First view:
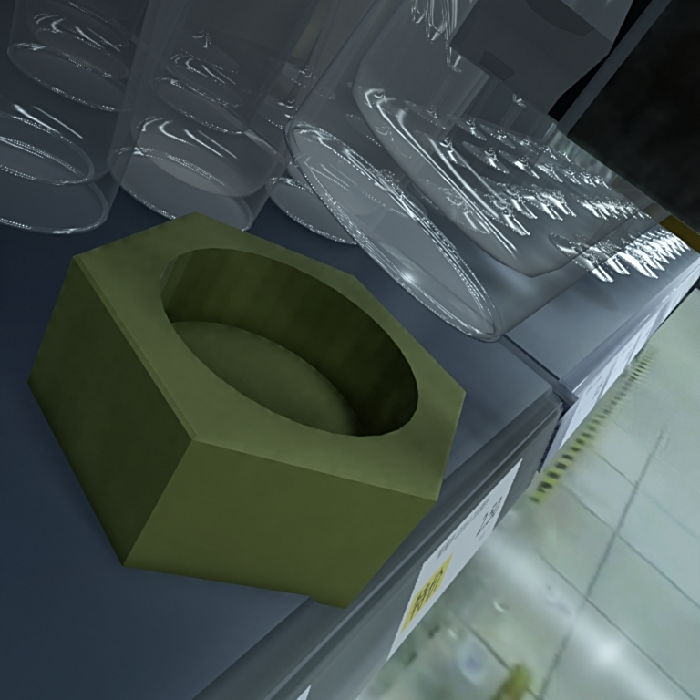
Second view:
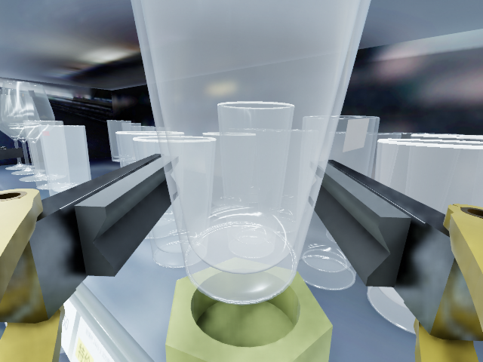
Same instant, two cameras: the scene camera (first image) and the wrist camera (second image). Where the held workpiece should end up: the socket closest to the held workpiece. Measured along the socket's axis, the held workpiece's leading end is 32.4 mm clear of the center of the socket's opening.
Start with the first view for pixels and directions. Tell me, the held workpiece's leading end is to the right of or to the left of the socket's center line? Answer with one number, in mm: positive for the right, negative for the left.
+7
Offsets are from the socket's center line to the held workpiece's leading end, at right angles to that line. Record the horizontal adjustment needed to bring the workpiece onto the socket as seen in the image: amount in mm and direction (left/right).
7 mm left
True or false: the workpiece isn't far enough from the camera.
True
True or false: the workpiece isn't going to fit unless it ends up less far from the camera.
False
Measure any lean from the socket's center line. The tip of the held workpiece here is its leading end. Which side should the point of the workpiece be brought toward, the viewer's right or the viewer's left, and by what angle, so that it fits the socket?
The viewer's right, 13°
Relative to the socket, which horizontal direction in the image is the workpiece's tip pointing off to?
Left
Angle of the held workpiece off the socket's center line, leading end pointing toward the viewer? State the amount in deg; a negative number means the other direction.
+4
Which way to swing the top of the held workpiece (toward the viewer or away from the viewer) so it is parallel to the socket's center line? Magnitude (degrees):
Toward, 4°
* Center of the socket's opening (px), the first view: (298, 332)
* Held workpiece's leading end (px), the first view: (392, 234)
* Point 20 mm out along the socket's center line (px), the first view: (338, 263)
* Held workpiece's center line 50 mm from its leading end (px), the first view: (585, 43)
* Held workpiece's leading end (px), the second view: (240, 257)
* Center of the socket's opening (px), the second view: (245, 299)
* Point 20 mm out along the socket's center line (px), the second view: (246, 270)
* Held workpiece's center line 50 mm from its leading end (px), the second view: (243, 177)
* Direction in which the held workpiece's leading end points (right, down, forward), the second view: [-0.03, 0.89, 0.45]
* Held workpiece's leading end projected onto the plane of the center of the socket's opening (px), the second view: (239, 306)
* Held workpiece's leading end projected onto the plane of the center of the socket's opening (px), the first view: (320, 349)
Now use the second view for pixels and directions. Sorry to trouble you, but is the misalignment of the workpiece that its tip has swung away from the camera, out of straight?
Yes
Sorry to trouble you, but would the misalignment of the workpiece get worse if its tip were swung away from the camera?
Yes
